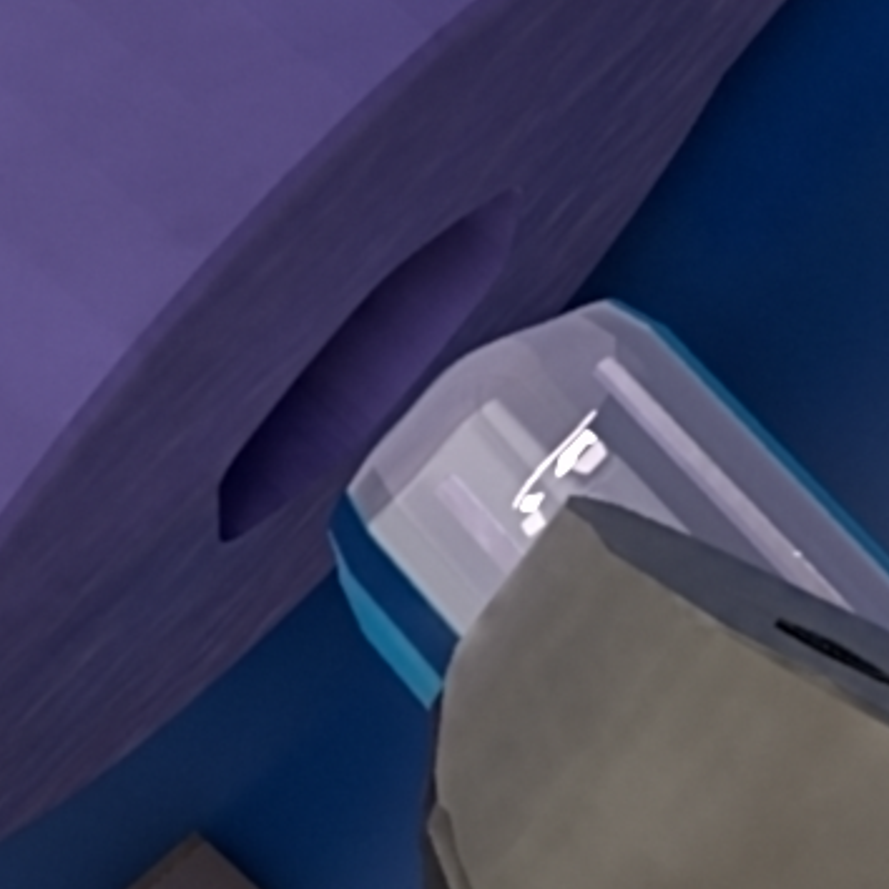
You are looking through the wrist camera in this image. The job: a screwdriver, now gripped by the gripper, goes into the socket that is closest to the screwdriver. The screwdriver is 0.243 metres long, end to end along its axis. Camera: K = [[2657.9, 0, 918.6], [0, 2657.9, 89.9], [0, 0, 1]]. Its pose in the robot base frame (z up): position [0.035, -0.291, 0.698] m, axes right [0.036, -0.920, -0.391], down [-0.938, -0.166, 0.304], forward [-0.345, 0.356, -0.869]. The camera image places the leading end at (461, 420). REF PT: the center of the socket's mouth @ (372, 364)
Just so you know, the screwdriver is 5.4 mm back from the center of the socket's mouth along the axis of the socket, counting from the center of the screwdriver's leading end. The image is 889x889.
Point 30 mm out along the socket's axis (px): (790, 725)
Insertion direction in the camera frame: [-0.77, -0.63, 0.13]
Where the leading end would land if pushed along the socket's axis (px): (388, 356)
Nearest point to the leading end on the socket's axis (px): (447, 428)
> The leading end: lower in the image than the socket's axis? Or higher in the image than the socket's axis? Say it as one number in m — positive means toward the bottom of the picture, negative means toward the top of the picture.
-0.0009
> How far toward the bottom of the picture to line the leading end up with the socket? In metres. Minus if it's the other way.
0.0009
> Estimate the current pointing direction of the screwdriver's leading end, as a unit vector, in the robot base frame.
[0.46, 0.86, -0.23]
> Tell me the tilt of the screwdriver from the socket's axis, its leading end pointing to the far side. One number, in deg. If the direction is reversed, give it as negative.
12.2
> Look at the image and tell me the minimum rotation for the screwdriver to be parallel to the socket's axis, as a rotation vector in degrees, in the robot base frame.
[11, -7, -3]
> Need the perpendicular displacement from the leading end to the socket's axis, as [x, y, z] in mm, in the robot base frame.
[0.3, -0.2, 1.8]
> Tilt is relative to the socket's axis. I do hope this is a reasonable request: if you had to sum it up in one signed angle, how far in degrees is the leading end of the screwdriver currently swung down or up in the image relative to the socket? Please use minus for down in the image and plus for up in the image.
+6.4°
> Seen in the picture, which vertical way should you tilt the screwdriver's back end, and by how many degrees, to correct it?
Up, 6.4°
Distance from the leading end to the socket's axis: 0.0019 m
